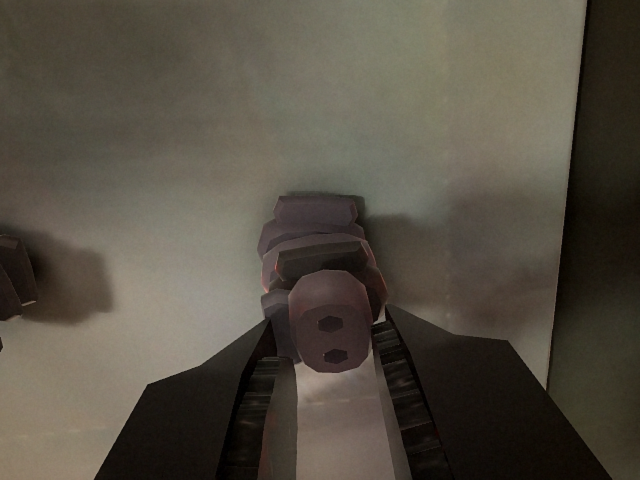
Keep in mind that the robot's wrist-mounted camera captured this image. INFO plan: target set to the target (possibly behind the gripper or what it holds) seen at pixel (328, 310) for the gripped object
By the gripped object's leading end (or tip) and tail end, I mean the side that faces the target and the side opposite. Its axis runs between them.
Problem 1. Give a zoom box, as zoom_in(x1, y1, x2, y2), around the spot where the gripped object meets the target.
zoom_in(220, 220, 410, 410)
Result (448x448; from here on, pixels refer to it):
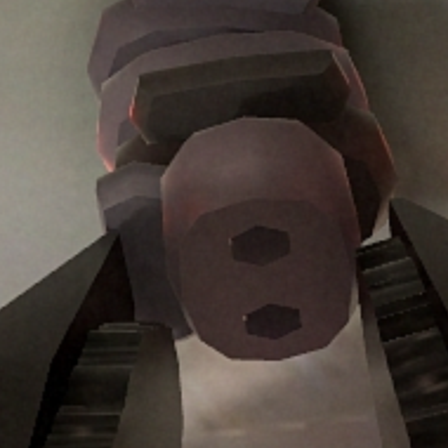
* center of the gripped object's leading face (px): (258, 204)
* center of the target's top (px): (256, 214)
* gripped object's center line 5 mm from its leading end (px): (264, 259)
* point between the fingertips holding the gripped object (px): (259, 248)
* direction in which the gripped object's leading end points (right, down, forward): [-0.07, -0.70, 0.71]
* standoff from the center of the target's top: 2.6 mm
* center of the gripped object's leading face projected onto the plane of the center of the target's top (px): (255, 183)
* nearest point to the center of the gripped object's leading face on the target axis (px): (258, 235)
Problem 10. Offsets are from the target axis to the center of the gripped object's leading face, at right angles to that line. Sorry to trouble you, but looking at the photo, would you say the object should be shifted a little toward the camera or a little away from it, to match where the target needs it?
away
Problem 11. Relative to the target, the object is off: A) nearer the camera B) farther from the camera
A
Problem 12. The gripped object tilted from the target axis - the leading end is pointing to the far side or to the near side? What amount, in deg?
near side, 13 deg
